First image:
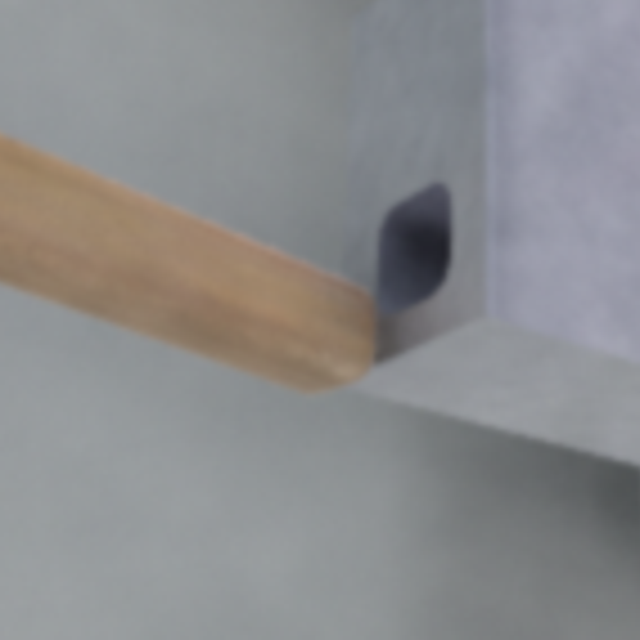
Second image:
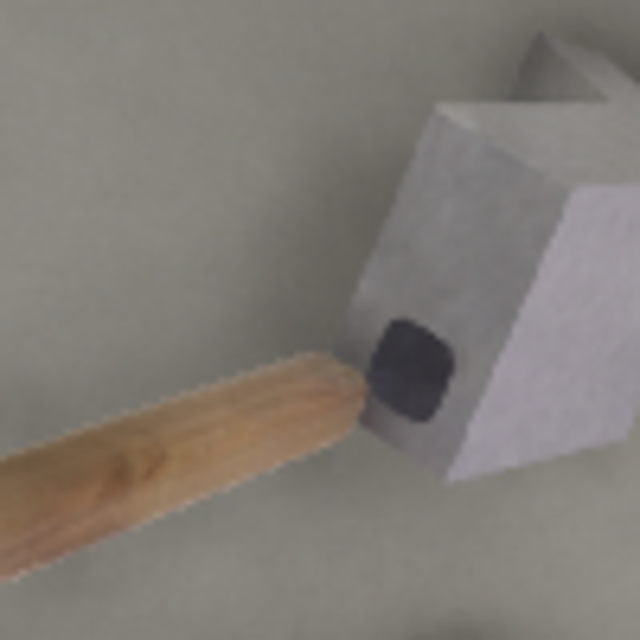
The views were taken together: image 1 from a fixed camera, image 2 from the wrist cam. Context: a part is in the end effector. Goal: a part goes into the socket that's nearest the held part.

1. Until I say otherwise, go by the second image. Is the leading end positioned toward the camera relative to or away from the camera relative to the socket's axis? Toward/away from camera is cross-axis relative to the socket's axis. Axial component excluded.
away
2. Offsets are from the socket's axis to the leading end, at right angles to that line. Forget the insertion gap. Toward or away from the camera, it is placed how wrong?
Too far away from the camera
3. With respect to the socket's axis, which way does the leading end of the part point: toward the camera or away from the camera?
away
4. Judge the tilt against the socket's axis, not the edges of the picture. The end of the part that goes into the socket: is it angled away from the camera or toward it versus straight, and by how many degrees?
Away from the camera, 8°
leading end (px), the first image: (348, 346)
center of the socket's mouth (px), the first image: (413, 249)
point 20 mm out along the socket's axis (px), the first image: (164, 169)
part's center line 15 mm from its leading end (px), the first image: (184, 281)
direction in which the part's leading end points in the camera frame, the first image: [0.70, 0.37, 0.61]
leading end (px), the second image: (333, 392)
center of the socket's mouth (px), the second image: (410, 370)
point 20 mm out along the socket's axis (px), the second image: (283, 392)
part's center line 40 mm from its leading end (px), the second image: (109, 477)
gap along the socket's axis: 1.1 mm
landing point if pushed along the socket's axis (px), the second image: (340, 391)
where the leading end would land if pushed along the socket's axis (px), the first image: (361, 349)
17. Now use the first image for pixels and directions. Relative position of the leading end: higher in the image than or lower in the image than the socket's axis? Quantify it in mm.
lower, 7.8 mm
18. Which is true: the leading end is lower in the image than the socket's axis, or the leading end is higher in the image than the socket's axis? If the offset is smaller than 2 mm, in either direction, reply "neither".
lower
